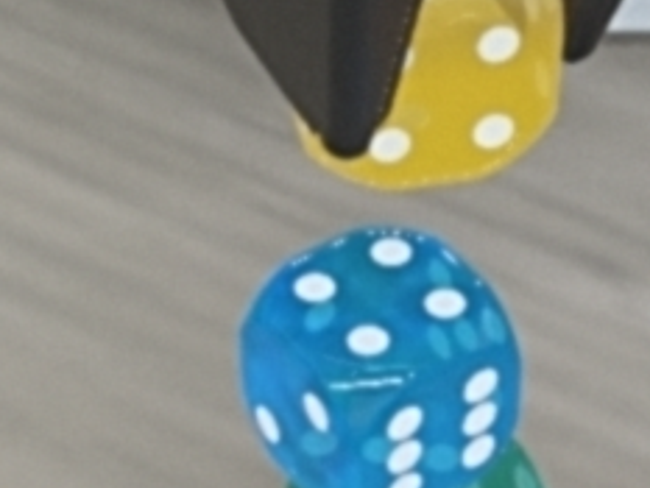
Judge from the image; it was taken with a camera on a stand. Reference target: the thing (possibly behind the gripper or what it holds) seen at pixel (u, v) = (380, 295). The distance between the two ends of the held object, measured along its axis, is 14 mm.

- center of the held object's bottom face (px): (411, 117)
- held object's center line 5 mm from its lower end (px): (413, 47)
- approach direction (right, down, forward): [-0.02, 0.63, 0.77]
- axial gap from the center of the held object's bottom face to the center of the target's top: 16 mm
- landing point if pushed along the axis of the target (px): (408, 315)
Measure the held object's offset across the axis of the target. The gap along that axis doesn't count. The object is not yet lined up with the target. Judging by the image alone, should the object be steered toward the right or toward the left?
Toward the left
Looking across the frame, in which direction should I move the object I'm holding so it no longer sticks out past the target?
To the left.
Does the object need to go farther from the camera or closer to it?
Farther from the camera, by 2 mm.
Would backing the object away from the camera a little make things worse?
No
